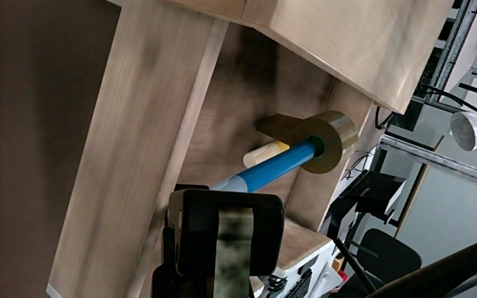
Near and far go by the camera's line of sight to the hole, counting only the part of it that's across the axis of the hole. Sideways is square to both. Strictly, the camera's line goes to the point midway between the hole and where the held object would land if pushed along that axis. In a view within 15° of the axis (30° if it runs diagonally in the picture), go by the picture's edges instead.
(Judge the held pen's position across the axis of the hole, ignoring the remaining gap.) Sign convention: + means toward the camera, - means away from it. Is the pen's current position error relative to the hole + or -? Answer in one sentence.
The error is -.
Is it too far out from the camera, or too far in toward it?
Too far out from the camera, 5 mm.
